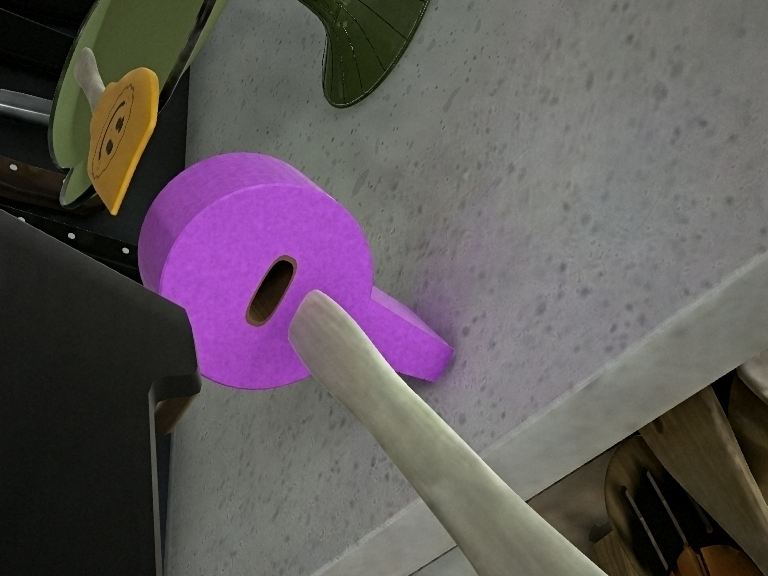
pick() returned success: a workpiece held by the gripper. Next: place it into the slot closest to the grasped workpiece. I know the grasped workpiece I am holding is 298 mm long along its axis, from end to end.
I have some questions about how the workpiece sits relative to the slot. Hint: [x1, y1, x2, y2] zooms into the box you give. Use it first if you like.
[170, 230, 390, 450]
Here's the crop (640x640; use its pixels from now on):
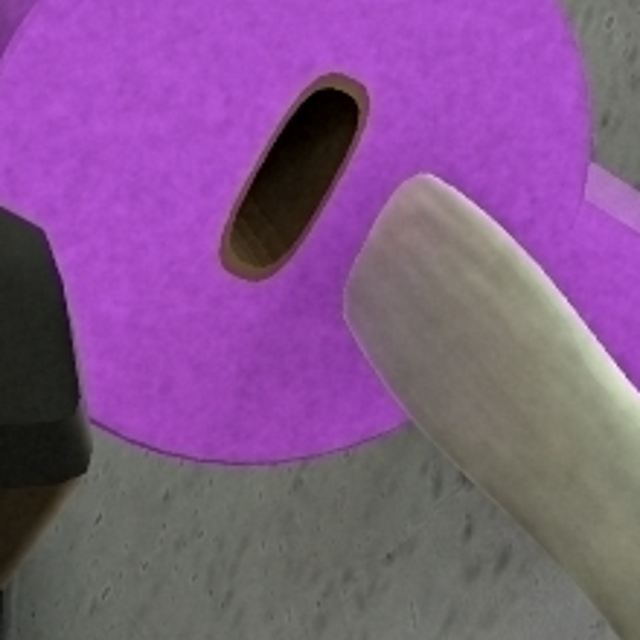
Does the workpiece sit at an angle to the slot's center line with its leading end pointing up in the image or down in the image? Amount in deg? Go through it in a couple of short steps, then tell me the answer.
Leading end at [384, 239]
50 mm back along its center line: [519, 399]
If it were straight, that would be at [553, 446]
The difference has a component of 51.7 px up in the image
At about 9.69 px/mm, that's 51.7 / 9.69 = 5.3 mm
Its back end leans asin(5.3 / 50) = 6° that way, so its leading end points down in the image
Final answer: 6° down
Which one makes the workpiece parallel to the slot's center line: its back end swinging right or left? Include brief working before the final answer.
Leading end at [384, 239]
50 mm back along its center line: [519, 399]
If it were straight, that would be at [553, 446]
The difference has a component of 31.7 px left
At about 10.42 px/mm, that's 31.7 / 10.42 = 3.0 mm
Its back end leans asin(3.0 / 50) = 3° that way, so its leading end points right
Final answer: Right
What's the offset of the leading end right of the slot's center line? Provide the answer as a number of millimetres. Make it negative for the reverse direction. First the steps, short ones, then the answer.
Leading end at [384, 239], slot at [294, 178]
Gap along the axis ≈ 18.9 mm
Pushed straight in, it lands at [333, 175]
Its miss has a component of 39.0 px right
Scale that way ≈ 8.6 px/mm
Offset = 39.0 / 8.6 = 4.5 mm
Final answer: +4.5
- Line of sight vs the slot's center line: 27°
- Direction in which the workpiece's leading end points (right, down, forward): [-0.33, -0.27, 0.91]
